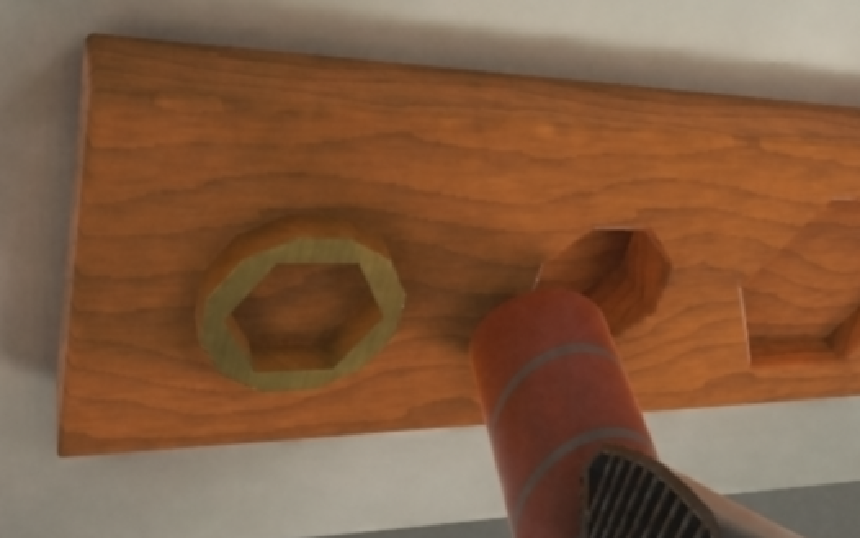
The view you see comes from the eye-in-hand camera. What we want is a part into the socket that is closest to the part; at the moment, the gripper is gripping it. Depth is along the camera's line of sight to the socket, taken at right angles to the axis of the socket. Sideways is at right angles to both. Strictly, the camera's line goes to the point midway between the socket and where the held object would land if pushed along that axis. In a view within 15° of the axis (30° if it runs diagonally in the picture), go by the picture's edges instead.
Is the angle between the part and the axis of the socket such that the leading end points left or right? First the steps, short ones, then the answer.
Leading end at [536, 337]
20 mm back along its center line: [565, 427]
If it were straight, that would be at [581, 421]
The difference has a component of 16.6 px left
At about 6.39 px/mm, that's 16.6 / 6.39 = 2.6 mm
Its rear end leans asin(2.6 / 20) = 7° that way, so its leading end points right
So: right

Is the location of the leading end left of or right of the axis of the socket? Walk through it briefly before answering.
Leading end at [536, 337], socket at [600, 290]
Gap along the axis ≈ 6.1 mm
Pushed straight in, it lands at [524, 314]
Its miss has a component of 77.6 px left
Scale that way ≈ 5.63 px/mm
Offset = 77.6 / 5.63 = 13.8 mm
So: left
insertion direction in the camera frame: [-0.38, -0.54, 0.75]
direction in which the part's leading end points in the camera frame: [-0.25, -0.58, 0.77]
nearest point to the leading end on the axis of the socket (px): [614, 312]
